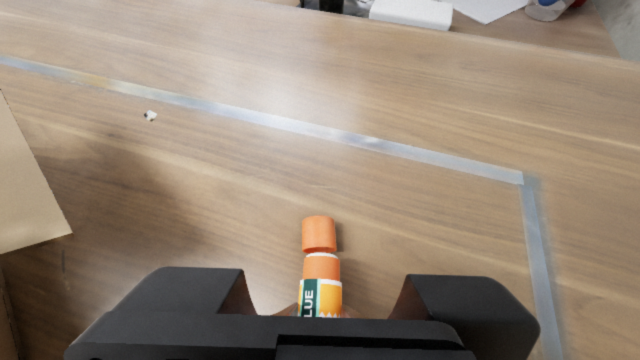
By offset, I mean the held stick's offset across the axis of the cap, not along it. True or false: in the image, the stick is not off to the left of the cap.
True

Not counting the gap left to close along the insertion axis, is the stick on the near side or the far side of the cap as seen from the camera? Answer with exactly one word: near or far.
near

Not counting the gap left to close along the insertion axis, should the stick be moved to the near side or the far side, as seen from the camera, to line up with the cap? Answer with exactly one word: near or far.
far

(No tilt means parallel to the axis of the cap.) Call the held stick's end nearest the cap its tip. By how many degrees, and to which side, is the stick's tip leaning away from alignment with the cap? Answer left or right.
5 degrees, right

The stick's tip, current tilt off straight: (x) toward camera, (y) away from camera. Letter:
y
